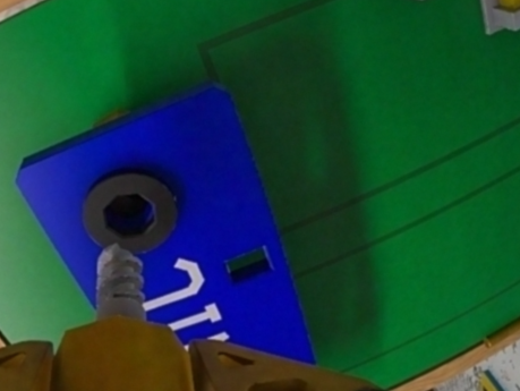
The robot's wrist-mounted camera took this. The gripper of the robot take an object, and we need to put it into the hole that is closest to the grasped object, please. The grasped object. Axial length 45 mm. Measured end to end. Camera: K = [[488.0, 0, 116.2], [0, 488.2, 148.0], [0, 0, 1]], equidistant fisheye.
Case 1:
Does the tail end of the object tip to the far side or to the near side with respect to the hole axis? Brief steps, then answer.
If it were straight, the object would be seen about 37° from end-on
It's seen about 43° from end-on
Its tail end leans 43 - 37 = 6° to the far side, so its leading end points to the near side
=> far side
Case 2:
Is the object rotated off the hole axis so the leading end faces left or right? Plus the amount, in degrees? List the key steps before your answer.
Leading end at (119, 257)
30 mm back along its center line: (120, 363)
If it were straight, that would be at (120, 353)
The difference has a component of 0.0 px right
At about 5.43 px/mm, that's 0.0 / 5.43 = 0.0 mm
Its tail end leans asin(0.0 / 30) = 0° that way
=> 0°
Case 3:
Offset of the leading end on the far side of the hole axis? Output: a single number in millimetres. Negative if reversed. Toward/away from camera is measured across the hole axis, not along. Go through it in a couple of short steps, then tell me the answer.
Leading end at (119, 257), hole at (130, 216)
Gap along the axis ≈ 12.9 mm
Pushed straight in, it lands at (119, 227)
Its miss has a component of 10.6 px to the far side
Scale that way ≈ 3.34 px/mm
Offset = 10.6 / 3.34 = 3.2 mm
=> 3.2
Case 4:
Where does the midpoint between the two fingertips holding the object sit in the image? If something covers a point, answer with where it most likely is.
(122, 361)
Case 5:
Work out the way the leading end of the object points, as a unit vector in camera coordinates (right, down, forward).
[0.00, -0.50, 0.87]
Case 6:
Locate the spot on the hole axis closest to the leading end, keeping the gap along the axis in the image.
(131, 246)
